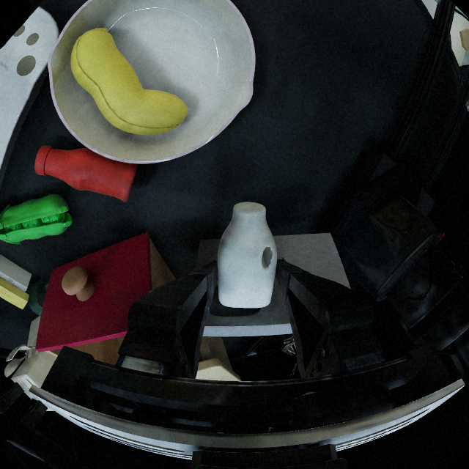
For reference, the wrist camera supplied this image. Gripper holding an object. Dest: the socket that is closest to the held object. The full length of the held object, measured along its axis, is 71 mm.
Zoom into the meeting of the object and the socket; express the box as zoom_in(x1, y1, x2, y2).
zoom_in(160, 170, 330, 340)
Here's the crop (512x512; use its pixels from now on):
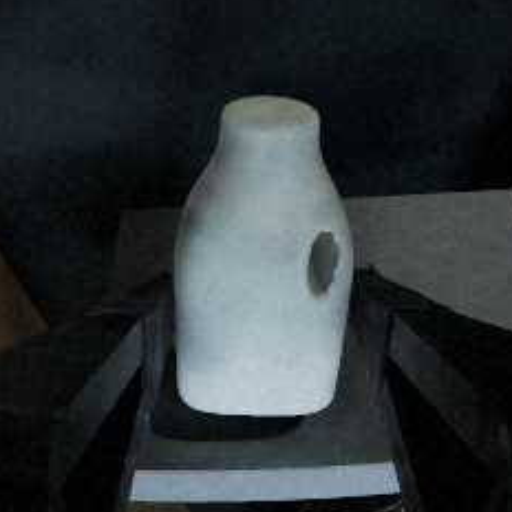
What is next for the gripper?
Swing the object's tail end 8° left and 16° toward the camera, pivoting on its leading end. Shift the object 8.6 mm left and 2.3 mm away from the camera. Then slide it straight in.
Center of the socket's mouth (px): (223, 382)
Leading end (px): (256, 376)
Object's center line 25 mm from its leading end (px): (260, 297)
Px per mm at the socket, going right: 3.8
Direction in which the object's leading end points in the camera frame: [-0.02, 0.89, 0.46]
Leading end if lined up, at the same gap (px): (221, 373)
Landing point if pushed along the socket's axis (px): (256, 385)
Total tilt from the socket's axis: 18°
